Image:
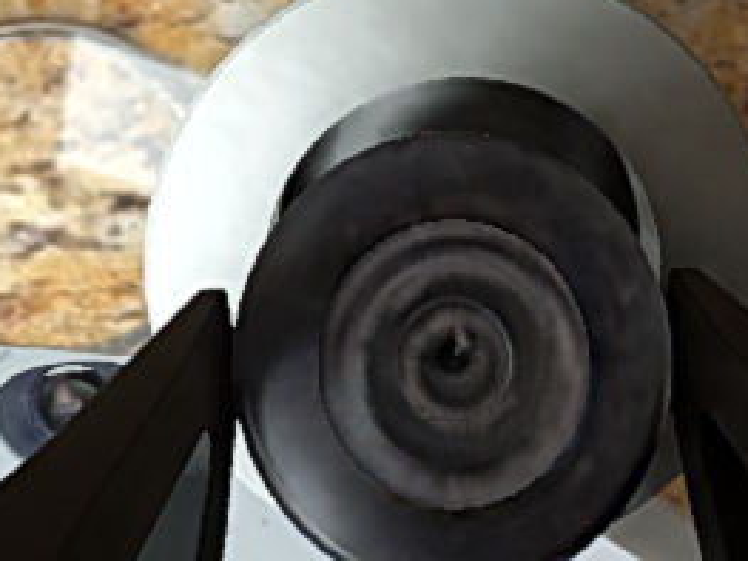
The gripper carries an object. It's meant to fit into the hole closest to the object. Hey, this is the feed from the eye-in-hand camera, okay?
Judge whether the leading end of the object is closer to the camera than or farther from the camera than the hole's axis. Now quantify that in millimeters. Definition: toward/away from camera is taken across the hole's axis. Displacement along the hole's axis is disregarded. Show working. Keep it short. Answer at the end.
Leading end at (451, 346), hole at (462, 272)
Gap along the axis ≈ 11.7 mm
Pushed straight in, it lands at (448, 304)
Its miss has a component of 29.7 px farther from the camera
Scale that way ≈ 7.53 px/mm
Offset = 29.7 / 7.53 = 3.9 mm
So: farther, 3.9 mm

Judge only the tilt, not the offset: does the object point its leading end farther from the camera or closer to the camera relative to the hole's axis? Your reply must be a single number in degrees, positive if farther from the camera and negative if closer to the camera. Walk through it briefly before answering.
If it were straight, the object would be seen about 26° from end-on
It's seen about 4° from end-on
Its rear end leans 26 - 4 = 22° closer to the camera, so its leading end points farther from the camera
So: +22
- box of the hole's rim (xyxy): [263, 76, 660, 459]
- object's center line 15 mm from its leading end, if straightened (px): (456, 414)
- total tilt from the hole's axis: 22°
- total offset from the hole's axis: 4.5 mm
